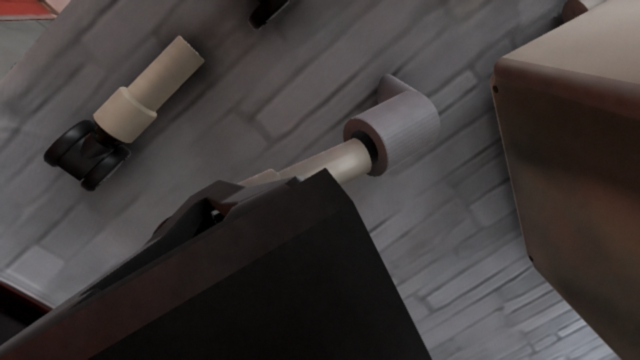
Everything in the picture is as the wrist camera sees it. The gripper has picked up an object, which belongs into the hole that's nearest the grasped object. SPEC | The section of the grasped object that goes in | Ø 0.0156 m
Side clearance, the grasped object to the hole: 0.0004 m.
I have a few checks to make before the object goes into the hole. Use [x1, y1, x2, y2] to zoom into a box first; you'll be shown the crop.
[300, 110, 400, 210]
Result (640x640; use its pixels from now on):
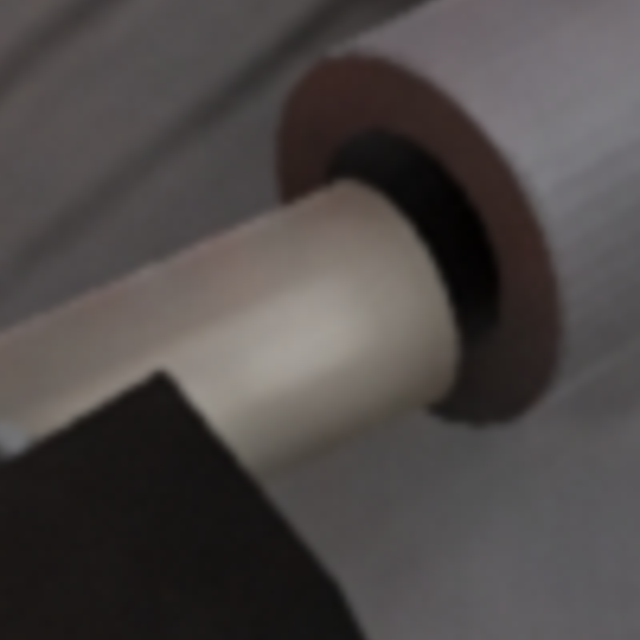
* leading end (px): (394, 289)
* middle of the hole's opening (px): (409, 245)
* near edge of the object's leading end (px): (437, 263)
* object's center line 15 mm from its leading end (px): (196, 381)
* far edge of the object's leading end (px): (355, 312)
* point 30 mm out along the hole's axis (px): (42, 454)
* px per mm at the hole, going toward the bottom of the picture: 15.3
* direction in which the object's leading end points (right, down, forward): [0.88, -0.41, 0.25]
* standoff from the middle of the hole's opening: 2 mm
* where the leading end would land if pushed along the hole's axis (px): (413, 278)
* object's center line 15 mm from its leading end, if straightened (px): (219, 390)

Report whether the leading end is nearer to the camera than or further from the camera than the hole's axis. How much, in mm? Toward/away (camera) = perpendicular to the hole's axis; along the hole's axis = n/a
further, 2 mm

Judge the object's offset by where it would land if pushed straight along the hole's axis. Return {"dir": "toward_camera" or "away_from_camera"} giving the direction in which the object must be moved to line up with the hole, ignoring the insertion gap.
{"dir": "toward_camera"}

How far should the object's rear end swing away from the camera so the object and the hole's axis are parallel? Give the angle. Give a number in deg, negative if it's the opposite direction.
-10

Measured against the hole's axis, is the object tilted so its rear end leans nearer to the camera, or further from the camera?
further
